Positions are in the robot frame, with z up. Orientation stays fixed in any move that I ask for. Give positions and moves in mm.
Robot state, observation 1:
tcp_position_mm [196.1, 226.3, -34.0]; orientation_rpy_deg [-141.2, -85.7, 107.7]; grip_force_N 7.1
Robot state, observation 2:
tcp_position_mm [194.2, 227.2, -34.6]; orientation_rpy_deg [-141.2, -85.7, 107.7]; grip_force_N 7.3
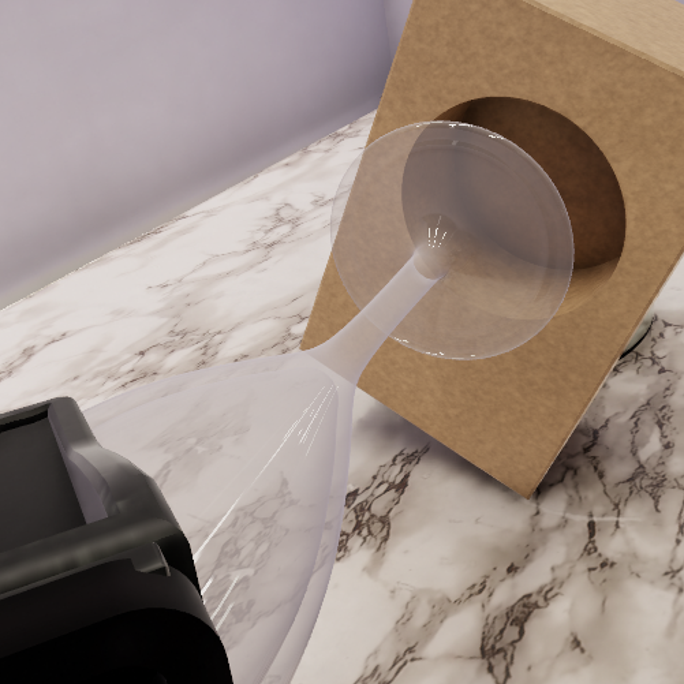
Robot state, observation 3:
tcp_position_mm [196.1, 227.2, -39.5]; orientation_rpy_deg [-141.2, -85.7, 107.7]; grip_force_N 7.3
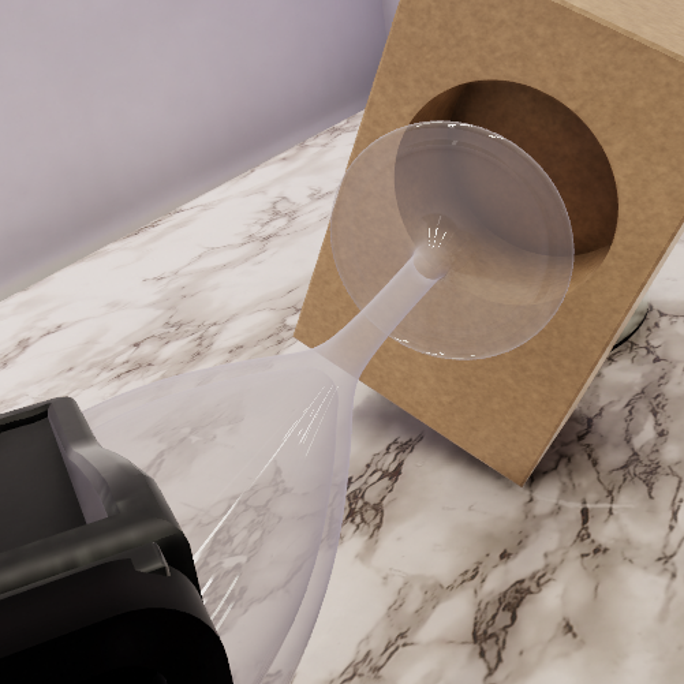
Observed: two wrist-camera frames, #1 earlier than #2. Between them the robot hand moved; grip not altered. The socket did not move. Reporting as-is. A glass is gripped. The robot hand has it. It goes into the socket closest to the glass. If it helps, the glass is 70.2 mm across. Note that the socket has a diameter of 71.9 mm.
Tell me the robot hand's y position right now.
227.2 mm
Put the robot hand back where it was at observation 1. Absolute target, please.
[196.1, 226.3, -34.0]
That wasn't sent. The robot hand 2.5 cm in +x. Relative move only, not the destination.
[25.0, 0.0, 0.0]
